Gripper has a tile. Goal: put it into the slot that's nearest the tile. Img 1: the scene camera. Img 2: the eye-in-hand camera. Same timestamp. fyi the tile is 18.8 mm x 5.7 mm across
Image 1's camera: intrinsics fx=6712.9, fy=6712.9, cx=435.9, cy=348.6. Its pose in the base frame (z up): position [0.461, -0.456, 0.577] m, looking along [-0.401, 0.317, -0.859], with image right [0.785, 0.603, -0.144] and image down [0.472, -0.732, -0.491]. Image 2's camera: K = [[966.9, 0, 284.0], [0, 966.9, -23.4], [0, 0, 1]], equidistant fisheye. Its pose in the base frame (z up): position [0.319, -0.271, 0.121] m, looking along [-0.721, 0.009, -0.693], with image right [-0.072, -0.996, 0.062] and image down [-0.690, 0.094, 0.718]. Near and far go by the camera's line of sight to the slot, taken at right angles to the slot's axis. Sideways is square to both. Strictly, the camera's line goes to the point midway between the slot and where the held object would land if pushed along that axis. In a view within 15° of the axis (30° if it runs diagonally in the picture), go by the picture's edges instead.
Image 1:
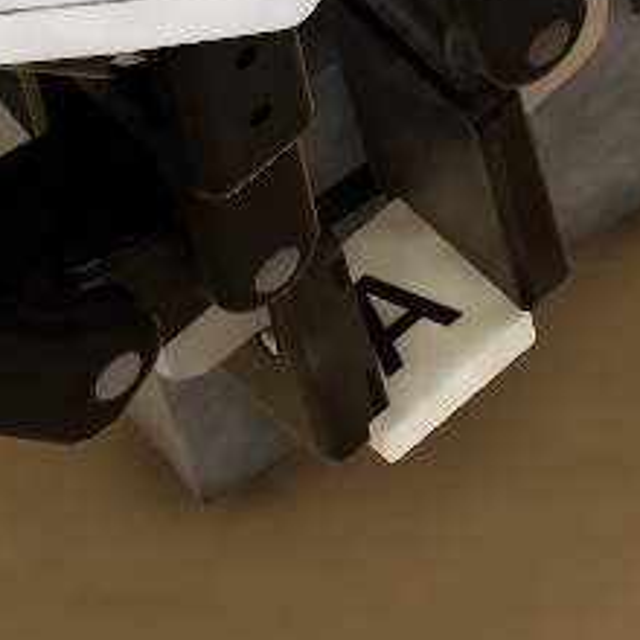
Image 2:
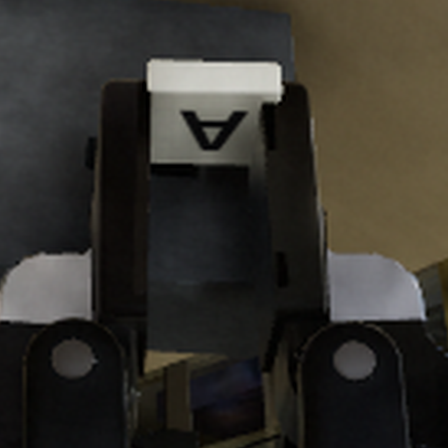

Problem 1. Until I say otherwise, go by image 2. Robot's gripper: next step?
Swing the tile's tail end 6.5° to the right, pivoting on its leading end. Shift the tile 9.2 mm to the left and 0.7 mm away from the viewer. Then slide it straight in.
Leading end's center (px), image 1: (330, 269)
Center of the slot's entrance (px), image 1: (367, 181)
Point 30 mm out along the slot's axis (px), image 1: (549, 392)
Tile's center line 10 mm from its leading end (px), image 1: (400, 332)
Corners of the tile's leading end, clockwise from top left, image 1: (251, 317), (399, 191), (407, 222), (261, 347)
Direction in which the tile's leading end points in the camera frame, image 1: [-0.66, -0.60, 0.45]
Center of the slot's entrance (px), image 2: (146, 157)
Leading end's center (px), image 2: (208, 150)
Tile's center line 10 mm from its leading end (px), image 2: (211, 112)
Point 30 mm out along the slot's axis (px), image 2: (171, 37)
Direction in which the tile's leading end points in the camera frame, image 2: [-0.11, 0.70, 0.71]
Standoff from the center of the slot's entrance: 7.1 mm
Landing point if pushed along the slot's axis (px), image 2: (201, 175)
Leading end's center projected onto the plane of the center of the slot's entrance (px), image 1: (288, 220)
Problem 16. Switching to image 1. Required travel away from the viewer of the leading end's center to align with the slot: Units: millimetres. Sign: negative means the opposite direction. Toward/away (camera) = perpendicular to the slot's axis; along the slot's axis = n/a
4.3
